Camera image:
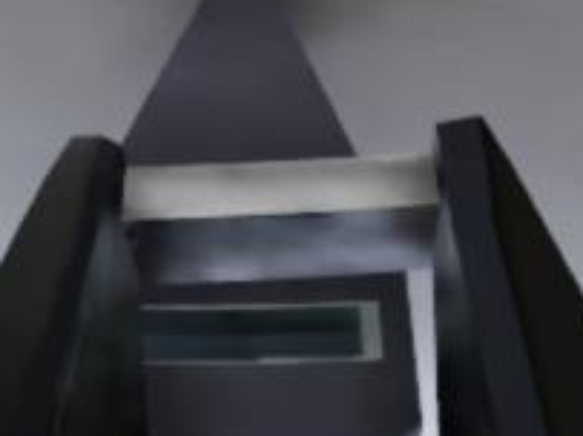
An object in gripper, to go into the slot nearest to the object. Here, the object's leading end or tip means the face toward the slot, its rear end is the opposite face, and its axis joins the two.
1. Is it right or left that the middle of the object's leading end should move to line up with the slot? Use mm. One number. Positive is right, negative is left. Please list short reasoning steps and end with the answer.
Leading end at [292, 252], slot at [229, 334]
Gap along the axis ≈ 21.4 mm
Pushed straight in, it lands at [298, 350]
Its miss has a component of 66.8 px right
Scale that way ≈ 8.56 px/mm
Offset = 66.8 / 8.56 = 7.8 mm
Final answer: -7.8

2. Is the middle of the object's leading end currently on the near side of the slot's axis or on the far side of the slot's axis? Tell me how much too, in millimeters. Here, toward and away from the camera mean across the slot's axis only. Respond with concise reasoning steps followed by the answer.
Leading end at [292, 252], slot at [229, 334]
Gap along the axis ≈ 21.4 mm
Pushed straight in, it lands at [298, 350]
Its miss has a component of 23.6 px to the near side
Scale that way ≈ 7.36 px/mm
Offset = 23.6 / 7.36 = 3.2 mm
Final answer: 3.2 mm to the near side

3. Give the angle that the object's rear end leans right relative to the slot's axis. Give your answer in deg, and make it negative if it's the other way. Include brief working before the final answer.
Leading end at [292, 252]
10 mm back along its center line: [288, 194]
If it were straight, that would be at [288, 193]
The difference has a component of 0.3 px left
At about 10.93 px/mm, that's 0.3 / 10.93 = 0.0 mm
Its rear end leans asin(0.0 / 10) = 0° that way
Final answer: 0

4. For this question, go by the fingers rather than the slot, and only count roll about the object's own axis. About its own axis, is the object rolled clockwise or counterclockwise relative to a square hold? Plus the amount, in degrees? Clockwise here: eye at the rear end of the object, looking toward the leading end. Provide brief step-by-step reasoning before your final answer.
Across its leading end, its midline runs from [141, 258] to [442, 241]
Square in the fingers, that would run from [141, 252] to [443, 247]
So it's rolled about 3° counterclockwise
Final answer: 3° counterclockwise

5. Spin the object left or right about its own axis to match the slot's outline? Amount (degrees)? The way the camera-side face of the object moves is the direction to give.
2° left

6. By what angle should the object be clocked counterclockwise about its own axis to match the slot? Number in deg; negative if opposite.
-2

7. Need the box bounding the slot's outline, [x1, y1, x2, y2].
[96, 305, 363, 358]

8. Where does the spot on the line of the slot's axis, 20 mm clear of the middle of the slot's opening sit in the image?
[212, 242]

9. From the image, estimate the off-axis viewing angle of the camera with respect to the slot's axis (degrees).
29
